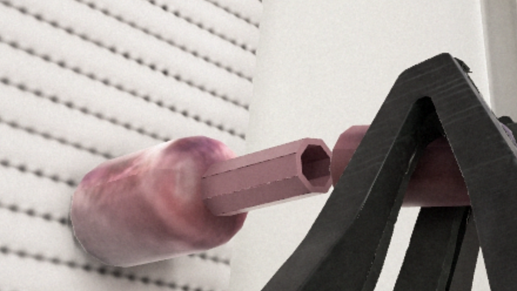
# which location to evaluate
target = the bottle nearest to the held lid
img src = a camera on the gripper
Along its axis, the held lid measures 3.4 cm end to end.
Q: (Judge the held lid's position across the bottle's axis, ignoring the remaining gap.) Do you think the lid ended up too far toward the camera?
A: Yes
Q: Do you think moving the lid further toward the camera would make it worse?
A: Yes
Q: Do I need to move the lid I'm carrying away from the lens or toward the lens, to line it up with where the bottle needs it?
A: I need to move it away from the lens.
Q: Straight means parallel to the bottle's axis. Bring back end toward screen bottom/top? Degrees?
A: Toward screen top, 9°
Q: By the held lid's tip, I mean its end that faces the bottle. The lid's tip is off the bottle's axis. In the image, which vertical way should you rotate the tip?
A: Down
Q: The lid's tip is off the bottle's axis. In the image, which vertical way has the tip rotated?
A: Up
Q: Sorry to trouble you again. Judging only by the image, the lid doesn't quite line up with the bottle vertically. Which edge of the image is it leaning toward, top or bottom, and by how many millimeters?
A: Bottom, 2.1 mm
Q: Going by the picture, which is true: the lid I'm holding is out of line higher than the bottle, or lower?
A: lower
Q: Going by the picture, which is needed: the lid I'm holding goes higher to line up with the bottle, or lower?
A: higher
